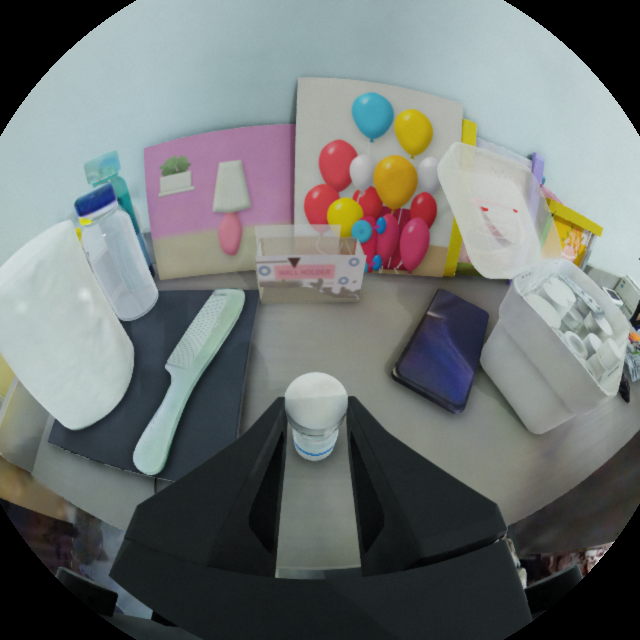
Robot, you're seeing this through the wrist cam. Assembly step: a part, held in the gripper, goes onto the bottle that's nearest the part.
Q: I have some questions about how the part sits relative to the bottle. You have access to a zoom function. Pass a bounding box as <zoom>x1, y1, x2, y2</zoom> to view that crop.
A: <zoom>250, 360, 370, 480</zoom>
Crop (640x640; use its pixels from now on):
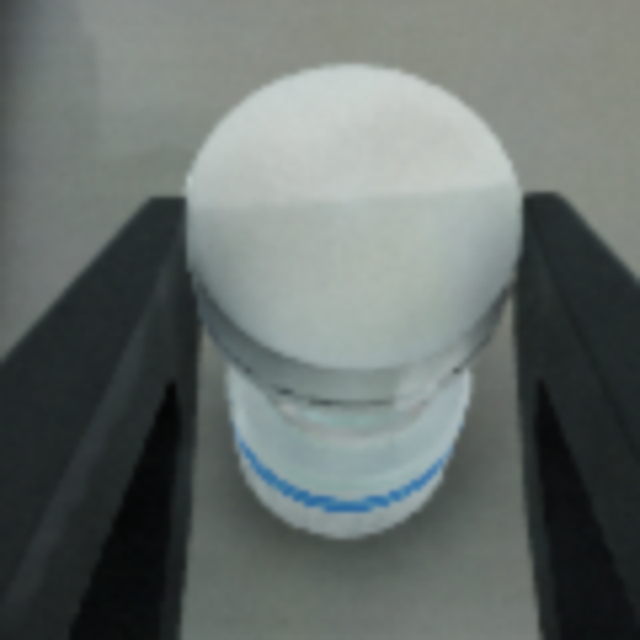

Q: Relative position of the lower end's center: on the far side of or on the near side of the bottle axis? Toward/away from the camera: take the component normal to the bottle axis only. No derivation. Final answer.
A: Near side

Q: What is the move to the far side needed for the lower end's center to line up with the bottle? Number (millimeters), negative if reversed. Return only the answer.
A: 5.7

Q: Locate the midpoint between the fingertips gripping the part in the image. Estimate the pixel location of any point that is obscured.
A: (355, 254)

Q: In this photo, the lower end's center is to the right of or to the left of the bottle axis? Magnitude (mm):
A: Left, 0.7 mm

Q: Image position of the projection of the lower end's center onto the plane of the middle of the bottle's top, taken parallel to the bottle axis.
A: (342, 397)

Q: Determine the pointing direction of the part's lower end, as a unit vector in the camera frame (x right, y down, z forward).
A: [-0.04, 0.66, 0.75]

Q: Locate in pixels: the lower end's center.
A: (350, 264)

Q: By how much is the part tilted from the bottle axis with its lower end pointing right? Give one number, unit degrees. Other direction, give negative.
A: 0

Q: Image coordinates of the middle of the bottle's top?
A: (351, 351)

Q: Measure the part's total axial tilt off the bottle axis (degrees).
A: 2°

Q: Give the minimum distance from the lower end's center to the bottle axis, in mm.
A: 5.7 mm
